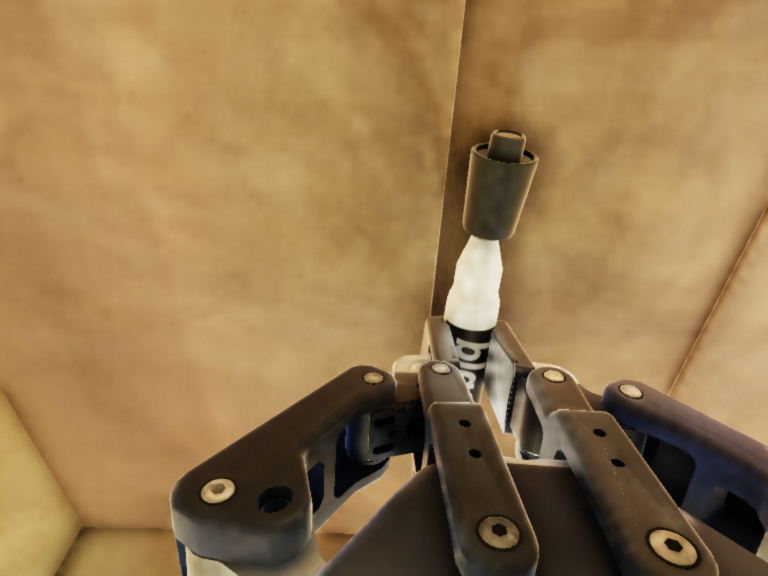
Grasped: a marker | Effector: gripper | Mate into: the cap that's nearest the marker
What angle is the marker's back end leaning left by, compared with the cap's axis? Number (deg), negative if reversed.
-2
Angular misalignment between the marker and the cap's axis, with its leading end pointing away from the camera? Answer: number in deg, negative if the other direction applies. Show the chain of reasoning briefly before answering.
Leading end at [485, 236]
50 mm back along its center line: [460, 370]
If it were straight, that would be at [457, 357]
The difference has a component of 12.7 px closer to the camera
At about 1.86 px/mm, that's 12.7 / 1.86 = 6.8 mm
Its back end leans asin(6.8 / 50) = 8° that way, so its leading end points farther from the camera
Answer: 8
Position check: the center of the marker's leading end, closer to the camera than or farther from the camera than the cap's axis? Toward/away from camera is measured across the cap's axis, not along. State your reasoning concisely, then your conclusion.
Leading end at [485, 236], cap at [488, 227]
Gap along the axis ≈ 4.2 mm
Pushed straight in, it lands at [487, 224]
Its miss has a component of 3.3 px farther from the camera
Scale that way ≈ 1.43 px/mm
Offset = 3.3 / 1.43 = 2.3 mm
Answer: Farther
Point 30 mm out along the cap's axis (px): [469, 308]
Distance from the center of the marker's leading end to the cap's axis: 2.3 mm
